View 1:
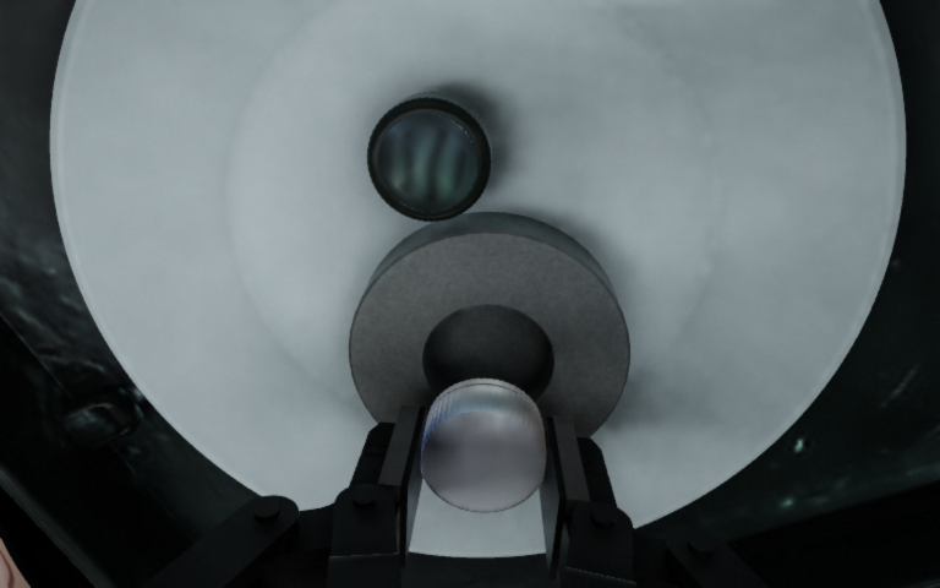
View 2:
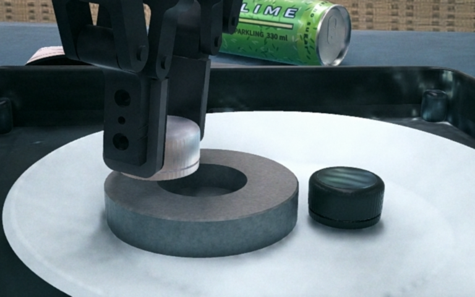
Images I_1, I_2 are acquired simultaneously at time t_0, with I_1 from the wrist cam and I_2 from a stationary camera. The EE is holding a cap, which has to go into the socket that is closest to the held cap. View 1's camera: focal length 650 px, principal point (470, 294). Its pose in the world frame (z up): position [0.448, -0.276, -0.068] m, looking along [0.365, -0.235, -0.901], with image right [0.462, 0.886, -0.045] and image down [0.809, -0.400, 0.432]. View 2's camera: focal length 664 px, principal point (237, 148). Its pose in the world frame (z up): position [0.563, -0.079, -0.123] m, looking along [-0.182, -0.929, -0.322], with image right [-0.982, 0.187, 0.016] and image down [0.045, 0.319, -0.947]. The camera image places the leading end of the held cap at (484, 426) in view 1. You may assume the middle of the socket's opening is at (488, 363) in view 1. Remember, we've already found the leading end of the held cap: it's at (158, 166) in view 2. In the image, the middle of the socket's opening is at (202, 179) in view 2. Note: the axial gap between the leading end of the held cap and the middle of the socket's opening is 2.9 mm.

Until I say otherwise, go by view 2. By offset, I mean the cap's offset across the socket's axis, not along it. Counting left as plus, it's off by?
17.1 mm
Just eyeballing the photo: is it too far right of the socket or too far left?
It's too far left.
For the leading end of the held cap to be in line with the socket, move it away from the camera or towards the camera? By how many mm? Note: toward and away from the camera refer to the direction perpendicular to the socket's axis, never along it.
towards, 7.6 mm
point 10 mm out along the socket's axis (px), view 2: (202, 155)
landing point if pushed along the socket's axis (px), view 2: (158, 172)
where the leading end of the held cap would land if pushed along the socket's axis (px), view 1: (484, 420)
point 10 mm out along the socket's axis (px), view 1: (487, 383)
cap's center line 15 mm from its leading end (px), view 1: (482, 462)
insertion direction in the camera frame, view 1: [0.04, -0.43, 0.90]
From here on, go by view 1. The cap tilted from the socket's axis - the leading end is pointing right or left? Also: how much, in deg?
0°
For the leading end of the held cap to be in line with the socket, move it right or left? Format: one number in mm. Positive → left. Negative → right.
-0.3
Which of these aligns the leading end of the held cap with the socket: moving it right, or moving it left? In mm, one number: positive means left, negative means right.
-0.3
